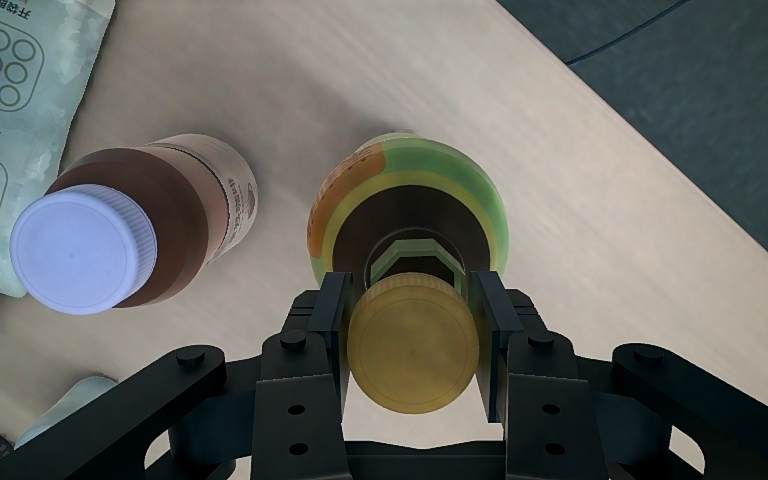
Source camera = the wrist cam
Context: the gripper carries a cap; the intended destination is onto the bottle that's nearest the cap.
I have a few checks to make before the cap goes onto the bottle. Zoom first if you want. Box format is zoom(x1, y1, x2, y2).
zoom(270, 200, 500, 430)
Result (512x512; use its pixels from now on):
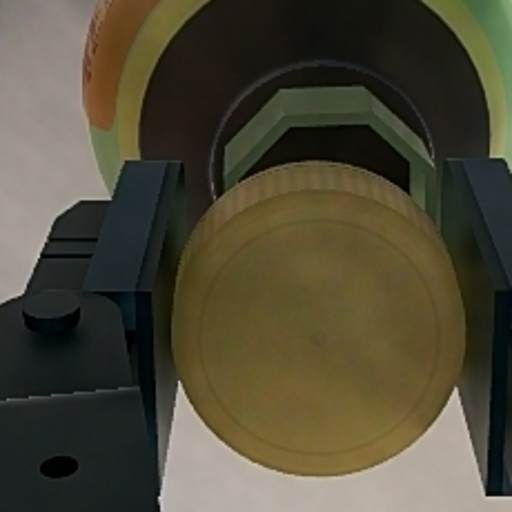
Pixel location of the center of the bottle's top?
(330, 214)
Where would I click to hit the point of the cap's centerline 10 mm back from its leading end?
(317, 321)
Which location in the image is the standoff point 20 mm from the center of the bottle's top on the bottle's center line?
(343, 277)
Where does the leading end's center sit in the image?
(315, 297)
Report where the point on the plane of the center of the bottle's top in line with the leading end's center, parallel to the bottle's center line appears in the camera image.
(312, 280)
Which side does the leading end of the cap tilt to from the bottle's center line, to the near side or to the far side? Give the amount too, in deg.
Far side, 8 deg
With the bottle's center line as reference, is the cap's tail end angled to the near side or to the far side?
Near side
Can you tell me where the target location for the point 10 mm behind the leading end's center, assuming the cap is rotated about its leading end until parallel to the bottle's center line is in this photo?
(320, 332)
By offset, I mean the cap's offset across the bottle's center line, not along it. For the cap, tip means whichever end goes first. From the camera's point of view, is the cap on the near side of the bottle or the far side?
The far side.
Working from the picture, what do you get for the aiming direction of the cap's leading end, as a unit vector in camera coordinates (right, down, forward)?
[0.02, -0.10, 0.99]
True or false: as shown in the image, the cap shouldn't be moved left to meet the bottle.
True
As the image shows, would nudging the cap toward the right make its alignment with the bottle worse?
No
